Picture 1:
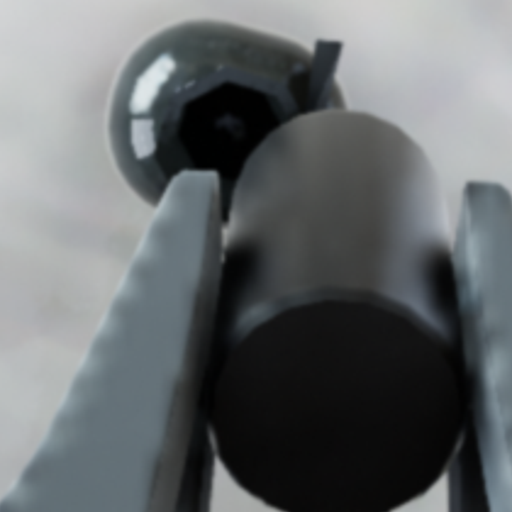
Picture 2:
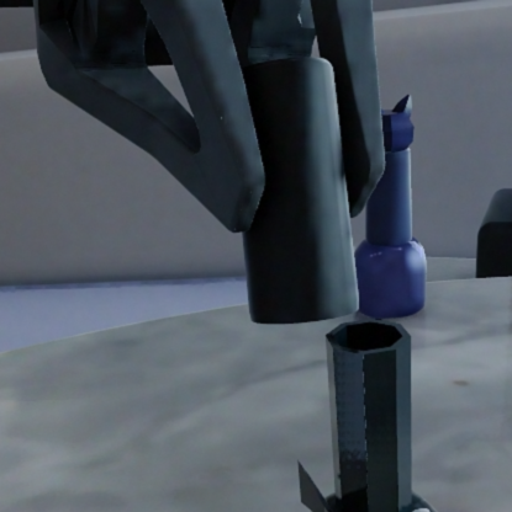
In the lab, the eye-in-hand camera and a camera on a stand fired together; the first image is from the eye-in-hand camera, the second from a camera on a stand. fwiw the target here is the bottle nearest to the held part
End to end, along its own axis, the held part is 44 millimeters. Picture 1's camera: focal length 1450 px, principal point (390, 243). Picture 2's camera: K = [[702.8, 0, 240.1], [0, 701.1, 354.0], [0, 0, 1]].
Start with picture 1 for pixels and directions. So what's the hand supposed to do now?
Tilt the held part's back end 5 degrees right and 14 degrees up in the image, pivoting on its leading end. Shift the held part 10.0 mm left and 6.0 mm up in the image. Then push it straight on.
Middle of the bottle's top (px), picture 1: (234, 146)
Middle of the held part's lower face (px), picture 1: (339, 209)
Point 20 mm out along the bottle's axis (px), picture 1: (237, 157)
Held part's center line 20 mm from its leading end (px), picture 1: (338, 285)
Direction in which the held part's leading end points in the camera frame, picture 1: [-0.03, -0.34, 0.94]
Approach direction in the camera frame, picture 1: [-0.12, -0.11, 0.99]
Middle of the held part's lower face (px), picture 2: (304, 313)
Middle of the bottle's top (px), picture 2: (367, 335)
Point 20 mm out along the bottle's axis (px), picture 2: (364, 233)
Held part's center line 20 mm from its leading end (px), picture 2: (293, 206)
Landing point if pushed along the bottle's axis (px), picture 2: (305, 338)
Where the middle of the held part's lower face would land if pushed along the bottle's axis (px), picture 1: (335, 205)
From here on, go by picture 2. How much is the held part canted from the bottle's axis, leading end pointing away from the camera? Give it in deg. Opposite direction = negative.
-14
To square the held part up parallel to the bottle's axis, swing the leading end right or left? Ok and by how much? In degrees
3 degrees left
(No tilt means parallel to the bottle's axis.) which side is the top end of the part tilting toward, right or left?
left
